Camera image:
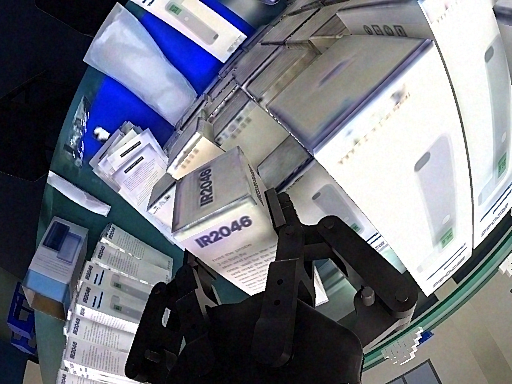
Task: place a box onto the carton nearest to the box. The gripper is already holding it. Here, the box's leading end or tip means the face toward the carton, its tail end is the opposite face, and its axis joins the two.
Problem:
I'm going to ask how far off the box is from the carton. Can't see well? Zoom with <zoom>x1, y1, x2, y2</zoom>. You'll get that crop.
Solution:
<zoom>130, 10, 420, 300</zoom>
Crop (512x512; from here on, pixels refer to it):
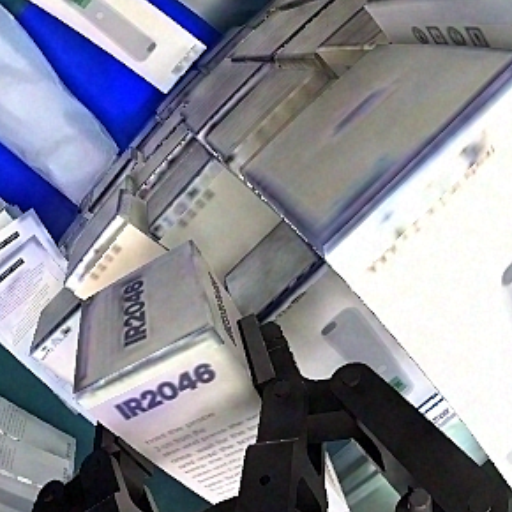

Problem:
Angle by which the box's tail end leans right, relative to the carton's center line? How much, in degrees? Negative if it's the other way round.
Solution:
-1

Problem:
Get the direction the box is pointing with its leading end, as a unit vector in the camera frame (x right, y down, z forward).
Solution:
[-0.18, -0.64, 0.75]

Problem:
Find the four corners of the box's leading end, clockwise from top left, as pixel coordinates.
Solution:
(80, 300), (190, 237), (325, 448), (258, 477)

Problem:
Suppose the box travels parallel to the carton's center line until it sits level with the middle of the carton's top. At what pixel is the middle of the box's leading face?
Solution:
(218, 340)

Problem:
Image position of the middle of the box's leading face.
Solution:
(234, 395)

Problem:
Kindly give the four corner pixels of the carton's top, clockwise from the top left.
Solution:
(117, 213), (336, 374), (284, 418), (61, 287)

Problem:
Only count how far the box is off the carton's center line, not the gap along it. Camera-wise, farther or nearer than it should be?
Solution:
Farther

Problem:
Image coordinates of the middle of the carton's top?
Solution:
(217, 337)

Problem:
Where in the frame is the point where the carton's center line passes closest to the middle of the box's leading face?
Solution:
(233, 392)

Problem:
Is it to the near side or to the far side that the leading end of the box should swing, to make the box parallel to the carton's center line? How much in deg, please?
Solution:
Far side, 6°

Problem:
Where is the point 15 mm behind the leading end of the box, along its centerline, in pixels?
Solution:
(241, 420)

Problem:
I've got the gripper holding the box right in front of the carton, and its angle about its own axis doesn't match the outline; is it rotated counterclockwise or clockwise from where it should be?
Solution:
It's rotated 19° clockwise from where it should be.

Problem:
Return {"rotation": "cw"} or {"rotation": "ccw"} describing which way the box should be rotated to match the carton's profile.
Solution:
{"rotation": "ccw"}

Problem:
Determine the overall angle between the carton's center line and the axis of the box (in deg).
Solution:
6°

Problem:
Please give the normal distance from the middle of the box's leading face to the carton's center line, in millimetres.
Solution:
3 mm
